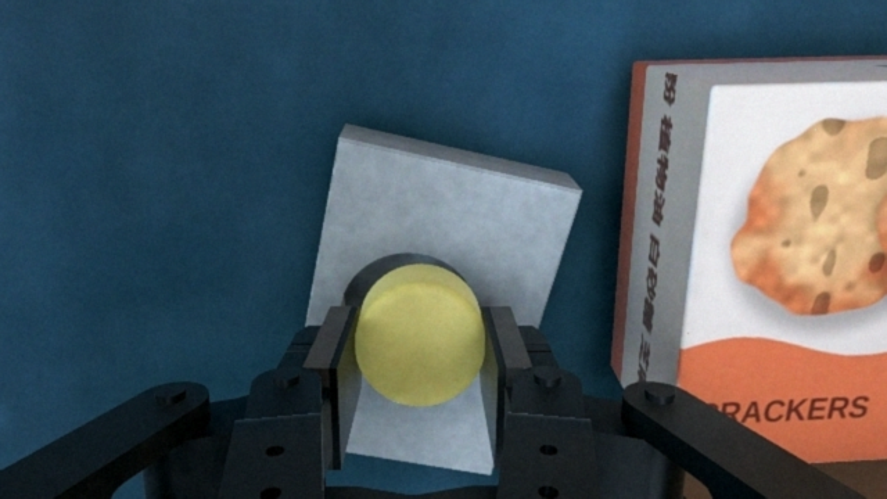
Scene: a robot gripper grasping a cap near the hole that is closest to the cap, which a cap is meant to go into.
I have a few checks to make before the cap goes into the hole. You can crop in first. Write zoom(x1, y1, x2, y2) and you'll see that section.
zoom(250, 160, 560, 470)
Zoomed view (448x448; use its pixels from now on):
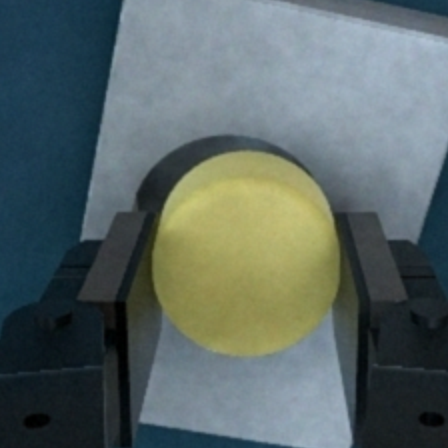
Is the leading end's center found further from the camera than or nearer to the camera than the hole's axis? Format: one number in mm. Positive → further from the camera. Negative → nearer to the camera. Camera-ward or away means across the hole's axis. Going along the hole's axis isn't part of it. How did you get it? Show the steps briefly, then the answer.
Leading end at (247, 235), hole at (229, 225)
Gap along the axis ≈ 5.6 mm
Pushed straight in, it lands at (246, 221)
Its miss has a component of 4.0 px nearer to the camera
Scale that way ≈ 4.89 px/mm
Offset = 4.0 / 4.89 = 0.8 mm
Answer: -0.8
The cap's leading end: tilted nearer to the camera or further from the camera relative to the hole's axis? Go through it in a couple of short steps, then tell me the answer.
If it were straight, the cap would be seen about 28° from end-on
It's seen about 19° from end-on
Its tail end leans 28 - 19 = 9° nearer to the camera, so its leading end points further from the camera
Answer: further
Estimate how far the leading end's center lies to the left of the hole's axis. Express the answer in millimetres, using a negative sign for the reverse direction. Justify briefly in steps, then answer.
Leading end at (247, 235), hole at (229, 225)
Gap along the axis ≈ 5.6 mm
Pushed straight in, it lands at (246, 221)
Its miss has a component of 17.3 px to the right
Scale that way ≈ 5.48 px/mm
Offset = 17.3 / 5.48 = 3.2 mm
Answer: -3.2
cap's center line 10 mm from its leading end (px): (246, 254)
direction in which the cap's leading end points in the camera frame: [-0.03, -0.21, 0.98]
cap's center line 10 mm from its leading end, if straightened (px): (247, 263)
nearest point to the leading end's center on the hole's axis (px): (229, 240)
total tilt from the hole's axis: 10°
